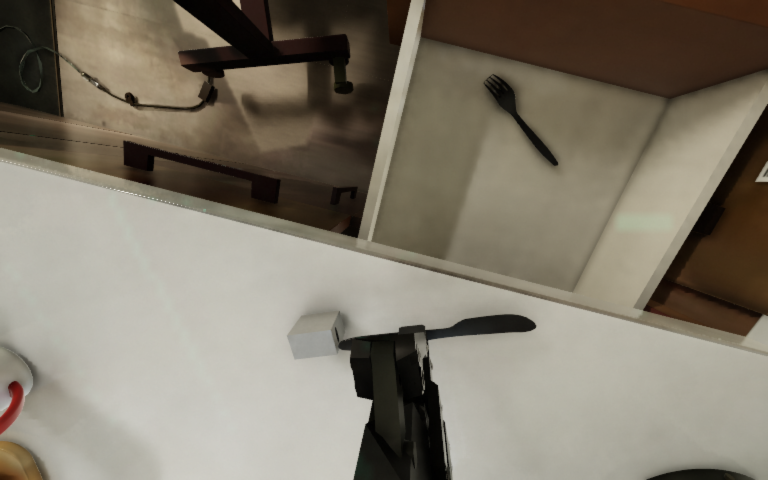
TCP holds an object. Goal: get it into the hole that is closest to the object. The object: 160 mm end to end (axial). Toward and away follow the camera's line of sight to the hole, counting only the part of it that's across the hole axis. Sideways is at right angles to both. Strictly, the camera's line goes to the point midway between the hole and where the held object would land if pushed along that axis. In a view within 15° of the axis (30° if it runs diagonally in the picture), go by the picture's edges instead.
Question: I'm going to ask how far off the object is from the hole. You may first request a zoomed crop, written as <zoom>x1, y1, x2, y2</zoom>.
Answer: <zoom>270, 290, 370, 390</zoom>
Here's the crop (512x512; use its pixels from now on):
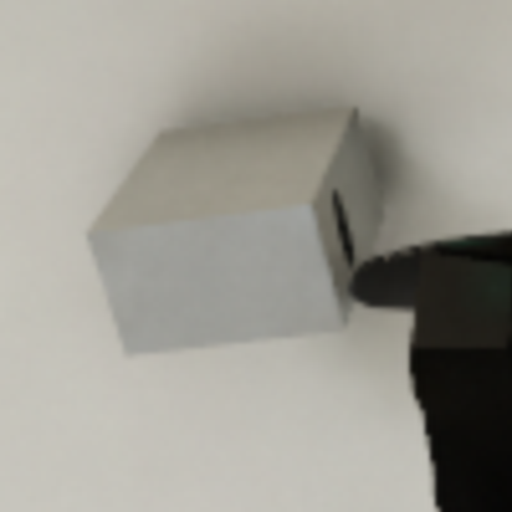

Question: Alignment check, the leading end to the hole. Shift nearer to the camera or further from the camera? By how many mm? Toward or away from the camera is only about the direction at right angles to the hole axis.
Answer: Unclear from this view: somewhere between 2.0 mm nearer and 9.0 mm further. A closer look or another angle would help.

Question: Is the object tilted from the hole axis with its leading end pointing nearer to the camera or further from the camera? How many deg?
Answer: Nearer, 0.2°

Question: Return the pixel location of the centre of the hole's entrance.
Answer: [343, 229]

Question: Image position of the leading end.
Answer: [350, 287]

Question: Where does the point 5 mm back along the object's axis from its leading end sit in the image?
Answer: [379, 283]

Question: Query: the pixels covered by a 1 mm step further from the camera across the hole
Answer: 2.0

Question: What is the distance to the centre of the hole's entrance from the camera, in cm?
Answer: 22.6 cm

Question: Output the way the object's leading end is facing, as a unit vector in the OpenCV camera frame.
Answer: [-0.98, 0.17, 0.10]

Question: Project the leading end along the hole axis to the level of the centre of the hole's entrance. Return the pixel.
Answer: [336, 289]
